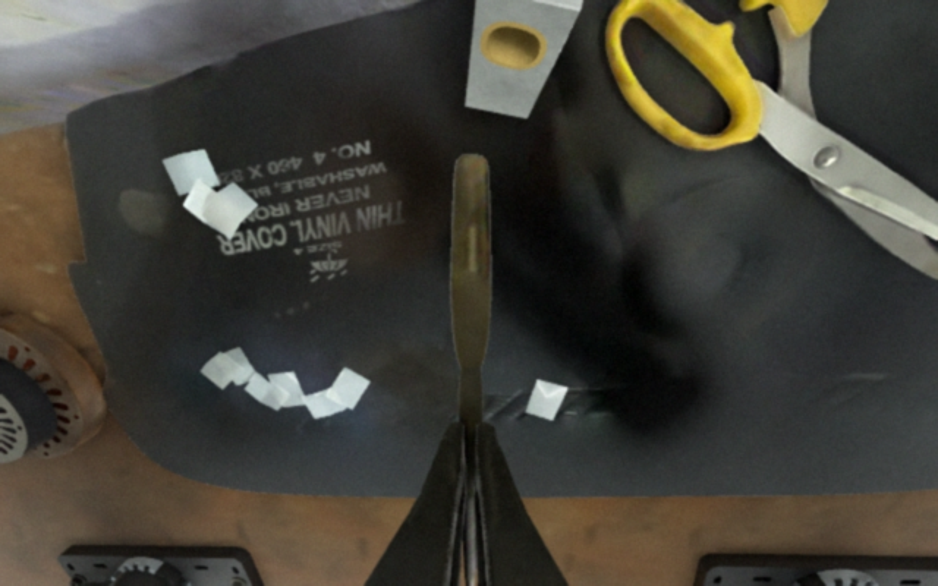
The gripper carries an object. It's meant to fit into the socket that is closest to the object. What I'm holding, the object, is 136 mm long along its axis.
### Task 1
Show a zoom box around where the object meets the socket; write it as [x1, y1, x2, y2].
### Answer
[300, 0, 670, 370]
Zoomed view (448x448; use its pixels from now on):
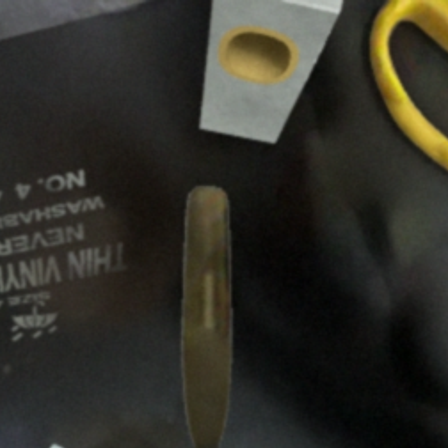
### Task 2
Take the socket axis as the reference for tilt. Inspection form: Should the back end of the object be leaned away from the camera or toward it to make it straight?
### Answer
The back end should be leaned 11° away from the camera.
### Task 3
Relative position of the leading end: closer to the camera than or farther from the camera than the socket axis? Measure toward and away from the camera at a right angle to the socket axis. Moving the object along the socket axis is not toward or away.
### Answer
Farther
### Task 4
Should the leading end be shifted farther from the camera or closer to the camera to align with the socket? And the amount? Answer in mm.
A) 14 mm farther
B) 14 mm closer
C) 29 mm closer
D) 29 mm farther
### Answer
B
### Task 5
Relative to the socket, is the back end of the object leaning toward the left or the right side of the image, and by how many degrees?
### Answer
Toward the right side, 8 degrees
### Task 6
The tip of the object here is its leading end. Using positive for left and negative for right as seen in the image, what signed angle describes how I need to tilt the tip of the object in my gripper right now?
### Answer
-8°
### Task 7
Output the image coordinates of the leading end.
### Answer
(207, 193)
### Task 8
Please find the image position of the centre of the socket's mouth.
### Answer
(257, 57)
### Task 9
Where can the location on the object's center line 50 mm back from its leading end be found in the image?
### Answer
(206, 361)
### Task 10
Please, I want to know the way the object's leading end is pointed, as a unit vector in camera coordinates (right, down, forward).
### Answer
[0.01, -0.99, 0.15]
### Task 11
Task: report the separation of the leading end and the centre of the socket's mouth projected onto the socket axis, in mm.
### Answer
31 mm
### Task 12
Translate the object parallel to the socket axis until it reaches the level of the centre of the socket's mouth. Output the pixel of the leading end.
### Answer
(223, 88)
